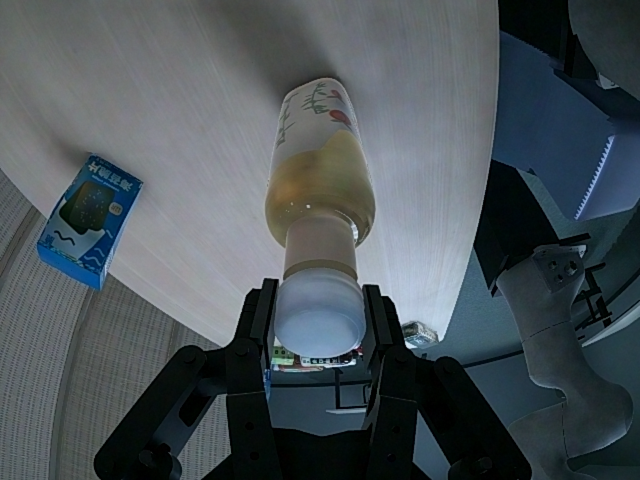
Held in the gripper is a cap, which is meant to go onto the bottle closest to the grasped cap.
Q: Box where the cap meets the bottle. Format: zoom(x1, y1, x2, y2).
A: zoom(260, 240, 410, 390)
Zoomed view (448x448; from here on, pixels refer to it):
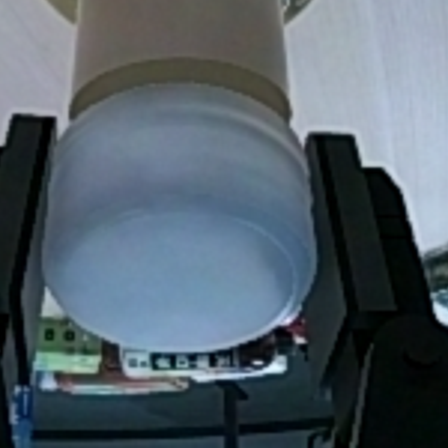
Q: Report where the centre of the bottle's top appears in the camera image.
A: x=180, y=120
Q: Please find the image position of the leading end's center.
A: x=178, y=181
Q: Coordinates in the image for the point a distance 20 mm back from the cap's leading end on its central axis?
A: x=179, y=281
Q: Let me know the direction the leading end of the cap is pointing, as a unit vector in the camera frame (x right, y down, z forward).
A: [0.00, -0.55, 0.83]
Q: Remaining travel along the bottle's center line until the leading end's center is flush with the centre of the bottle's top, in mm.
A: 8.1 mm
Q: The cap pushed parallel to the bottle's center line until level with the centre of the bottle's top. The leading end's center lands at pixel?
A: x=178, y=137
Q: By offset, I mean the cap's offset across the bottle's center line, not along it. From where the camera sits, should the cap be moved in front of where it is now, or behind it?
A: in front
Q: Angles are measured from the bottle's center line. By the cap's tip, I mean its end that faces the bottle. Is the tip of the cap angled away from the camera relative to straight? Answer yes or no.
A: yes
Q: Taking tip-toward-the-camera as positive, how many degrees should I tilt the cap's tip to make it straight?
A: 18 degrees
